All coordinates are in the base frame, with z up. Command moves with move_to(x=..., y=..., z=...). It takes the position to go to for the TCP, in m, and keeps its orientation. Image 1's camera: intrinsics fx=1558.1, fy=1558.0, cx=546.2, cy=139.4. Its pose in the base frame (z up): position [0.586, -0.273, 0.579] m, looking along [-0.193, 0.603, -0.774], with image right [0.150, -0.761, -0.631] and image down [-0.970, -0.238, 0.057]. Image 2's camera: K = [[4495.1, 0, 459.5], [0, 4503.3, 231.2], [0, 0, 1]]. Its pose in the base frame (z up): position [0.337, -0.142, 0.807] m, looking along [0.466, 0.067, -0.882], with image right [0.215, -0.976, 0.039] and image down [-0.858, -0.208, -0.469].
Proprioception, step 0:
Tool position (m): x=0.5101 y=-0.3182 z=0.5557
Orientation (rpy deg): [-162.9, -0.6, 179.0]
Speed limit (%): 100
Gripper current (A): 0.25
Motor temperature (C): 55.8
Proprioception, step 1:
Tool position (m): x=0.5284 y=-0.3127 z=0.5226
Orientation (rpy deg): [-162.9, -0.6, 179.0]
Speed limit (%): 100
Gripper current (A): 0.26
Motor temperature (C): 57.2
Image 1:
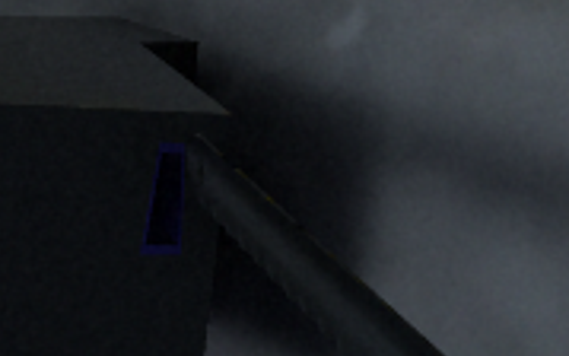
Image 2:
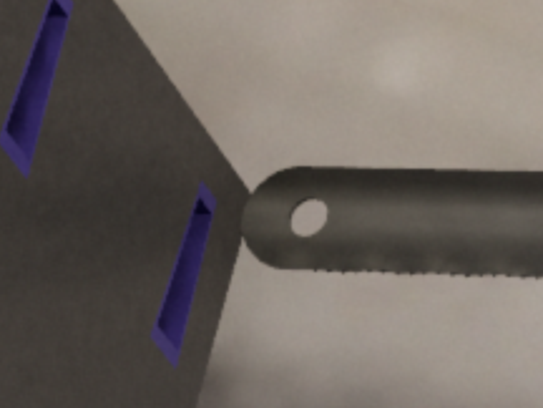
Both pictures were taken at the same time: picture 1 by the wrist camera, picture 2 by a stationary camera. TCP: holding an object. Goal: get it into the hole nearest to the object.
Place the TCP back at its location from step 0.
move_to(x=0.5101, y=-0.3182, z=0.5557)
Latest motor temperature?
57.2 C
